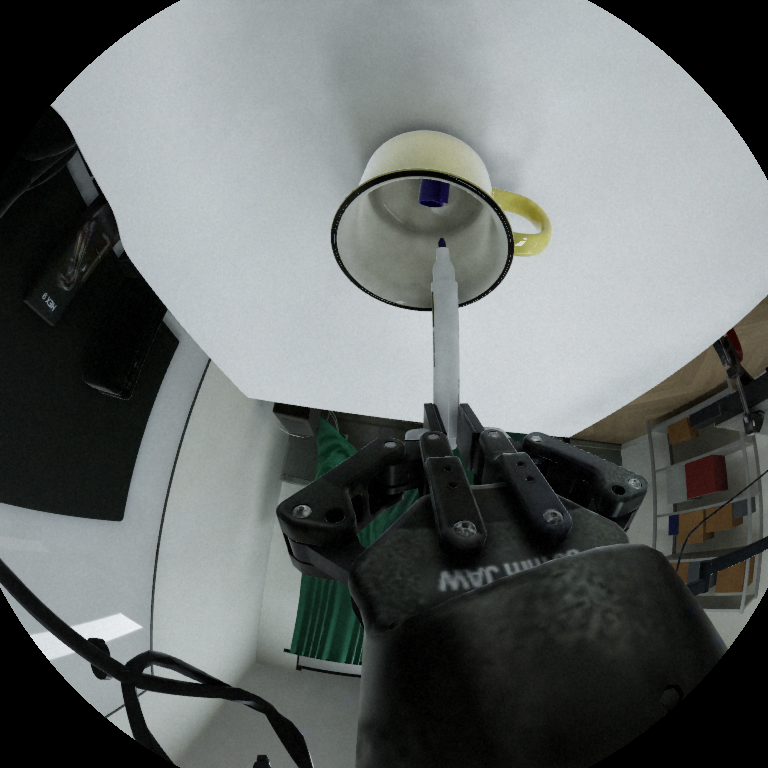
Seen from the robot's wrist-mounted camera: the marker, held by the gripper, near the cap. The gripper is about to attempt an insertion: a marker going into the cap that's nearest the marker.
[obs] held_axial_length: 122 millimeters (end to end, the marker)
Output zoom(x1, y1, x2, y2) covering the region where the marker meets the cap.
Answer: zoom(390, 190, 510, 310)
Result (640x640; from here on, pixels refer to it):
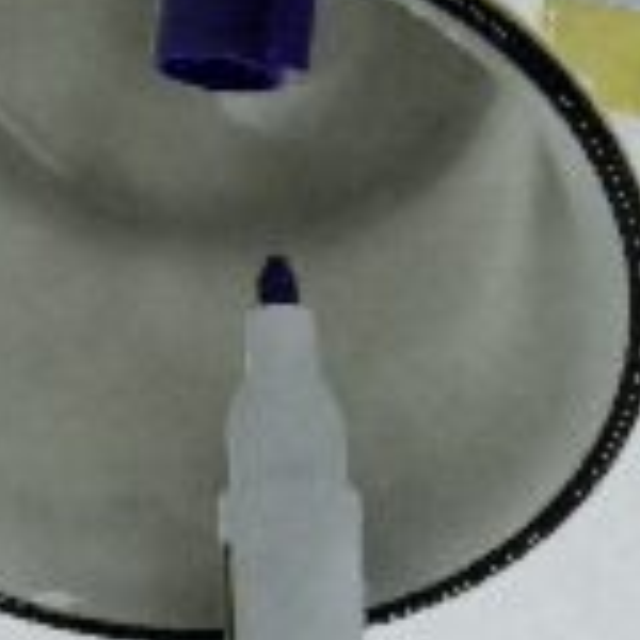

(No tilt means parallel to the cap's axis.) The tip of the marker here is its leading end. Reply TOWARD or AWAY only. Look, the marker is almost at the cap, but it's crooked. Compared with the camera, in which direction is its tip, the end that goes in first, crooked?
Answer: AWAY

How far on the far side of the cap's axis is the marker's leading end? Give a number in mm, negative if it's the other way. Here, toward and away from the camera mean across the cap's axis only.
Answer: -5.3

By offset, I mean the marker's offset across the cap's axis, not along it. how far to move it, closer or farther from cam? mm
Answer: farther, 5.3 mm

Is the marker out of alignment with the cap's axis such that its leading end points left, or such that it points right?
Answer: left

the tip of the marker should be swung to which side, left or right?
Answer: right

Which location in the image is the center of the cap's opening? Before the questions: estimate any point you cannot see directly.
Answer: (217, 74)

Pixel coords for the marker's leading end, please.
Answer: (275, 255)

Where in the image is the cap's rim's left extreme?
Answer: (159, 67)

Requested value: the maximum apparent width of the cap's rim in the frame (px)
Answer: 116

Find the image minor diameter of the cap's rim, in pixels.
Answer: 32

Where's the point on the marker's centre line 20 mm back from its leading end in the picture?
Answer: (285, 422)

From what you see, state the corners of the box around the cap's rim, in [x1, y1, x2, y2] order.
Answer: [159, 56, 274, 92]

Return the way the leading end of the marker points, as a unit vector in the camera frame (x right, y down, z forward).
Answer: [-0.01, -1.00, -0.06]

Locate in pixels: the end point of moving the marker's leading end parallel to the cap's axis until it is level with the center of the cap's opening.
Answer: (299, 73)

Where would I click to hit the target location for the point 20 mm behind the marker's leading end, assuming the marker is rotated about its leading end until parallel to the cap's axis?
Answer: (250, 428)
